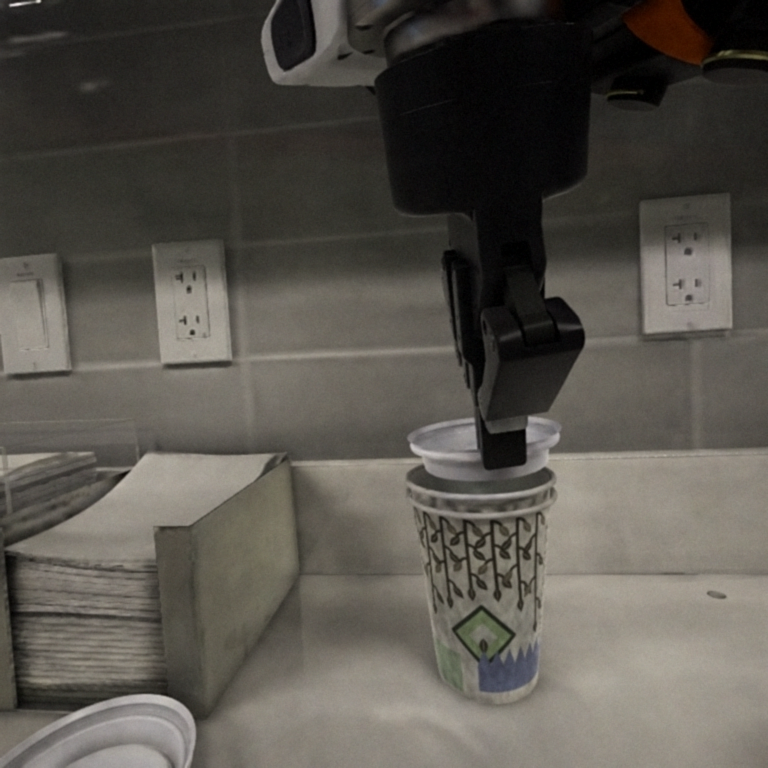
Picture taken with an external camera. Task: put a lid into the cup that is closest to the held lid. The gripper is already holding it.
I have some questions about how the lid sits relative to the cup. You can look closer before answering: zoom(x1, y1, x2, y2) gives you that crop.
zoom(390, 320, 670, 600)
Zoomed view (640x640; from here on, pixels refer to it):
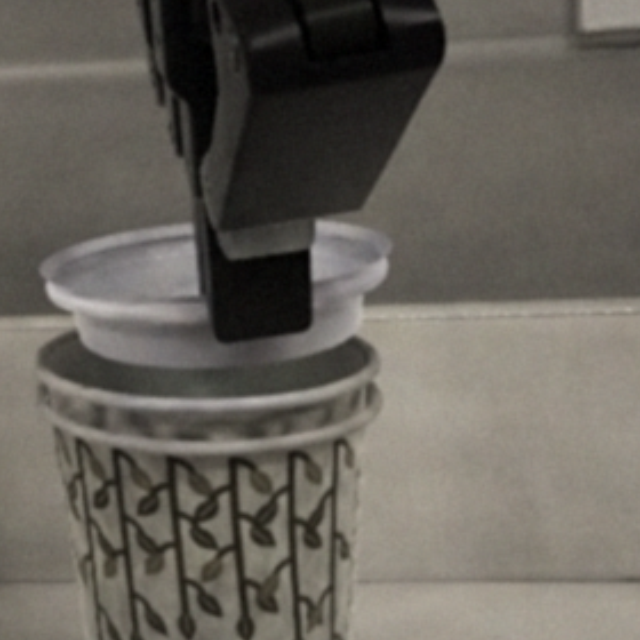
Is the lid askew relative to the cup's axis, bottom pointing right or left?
Right
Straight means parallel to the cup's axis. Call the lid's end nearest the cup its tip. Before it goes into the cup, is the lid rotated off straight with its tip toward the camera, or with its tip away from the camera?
It's rotated with its tip away from the camera.
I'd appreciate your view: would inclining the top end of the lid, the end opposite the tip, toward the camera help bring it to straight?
No
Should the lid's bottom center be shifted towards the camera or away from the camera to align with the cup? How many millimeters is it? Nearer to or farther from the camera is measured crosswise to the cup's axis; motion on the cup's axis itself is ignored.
Unclear from this view: somewhere between 14 mm towards and 4 mm towards. A closer look or another angle would help.
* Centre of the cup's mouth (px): (201, 350)
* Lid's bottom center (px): (216, 325)
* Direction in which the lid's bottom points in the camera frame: [0.12, 0.99, 0.08]
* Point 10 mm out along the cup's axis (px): (199, 313)
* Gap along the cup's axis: 5 mm
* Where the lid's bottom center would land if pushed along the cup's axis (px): (217, 345)
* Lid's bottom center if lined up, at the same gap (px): (200, 330)
